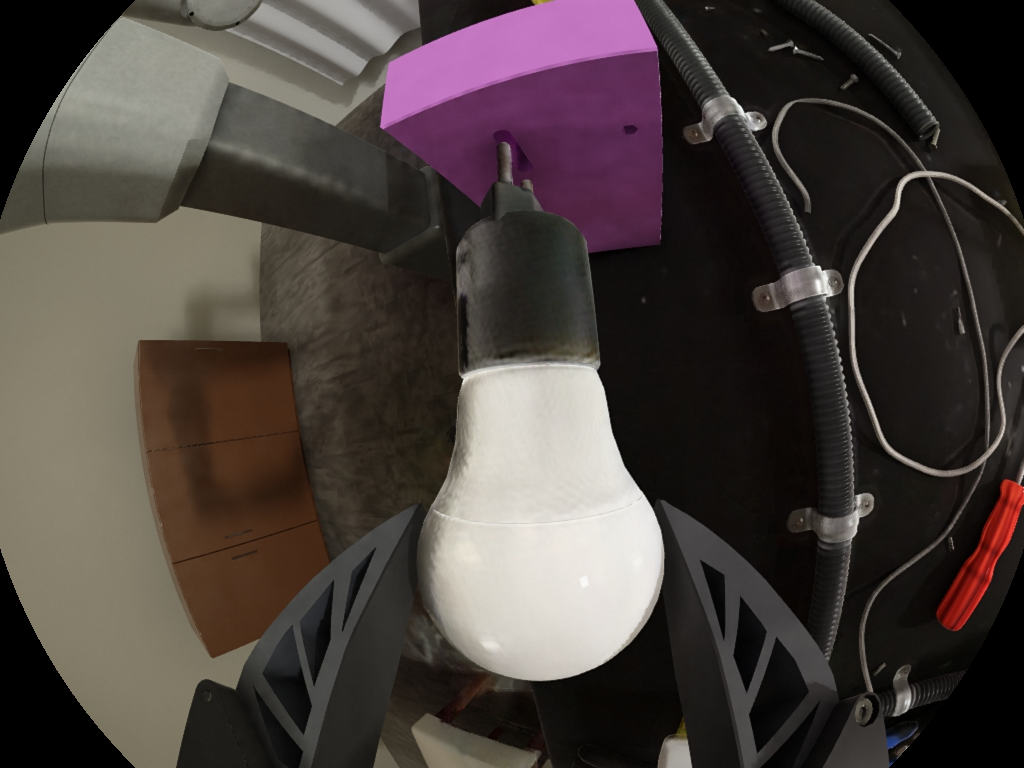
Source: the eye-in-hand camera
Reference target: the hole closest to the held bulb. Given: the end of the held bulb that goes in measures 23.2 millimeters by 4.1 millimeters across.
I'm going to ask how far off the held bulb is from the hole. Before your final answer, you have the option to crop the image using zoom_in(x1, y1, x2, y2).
zoom_in(260, 0, 740, 480)
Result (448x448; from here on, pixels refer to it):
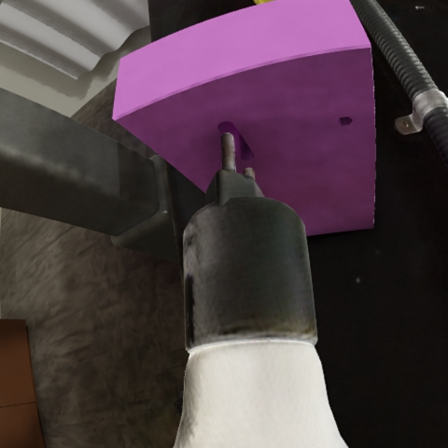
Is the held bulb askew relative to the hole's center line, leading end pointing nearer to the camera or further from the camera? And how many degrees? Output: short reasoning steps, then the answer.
Leading end at [238, 153]
50 mm back along its center line: [249, 302]
If it were straight, that would be at [251, 307]
The difference has a component of 3.6 px nearer to the camera
At about 0.53 px/mm, that's 3.6 / 0.53 = 6.8 mm
Its rear end leans asin(6.8 / 50) = 8° that way, so its leading end points further from the camera
Answer: Further, 8°
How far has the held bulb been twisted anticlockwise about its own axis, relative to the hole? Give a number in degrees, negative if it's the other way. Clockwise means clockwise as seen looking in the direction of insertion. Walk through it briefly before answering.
Across its leading end, its midline runs from [232, 155] to [244, 152]
Matched to the hole, that would run from [232, 155] to [244, 152]
So it's rolled about 0°
Answer: 0
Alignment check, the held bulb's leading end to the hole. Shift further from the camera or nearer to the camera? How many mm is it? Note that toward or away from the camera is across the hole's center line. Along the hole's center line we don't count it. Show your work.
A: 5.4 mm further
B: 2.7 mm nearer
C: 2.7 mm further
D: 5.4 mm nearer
Leading end at [238, 153], hole at [237, 142]
Gap along the axis ≈ 2.7 mm
Pushed straight in, it lands at [237, 147]
Its miss has a component of 4.7 px further from the camera
Scale that way ≈ 1.71 px/mm
Offset = 4.7 / 1.71 = 2.7 mm
Answer: B
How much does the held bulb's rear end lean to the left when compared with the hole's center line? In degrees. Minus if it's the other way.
0
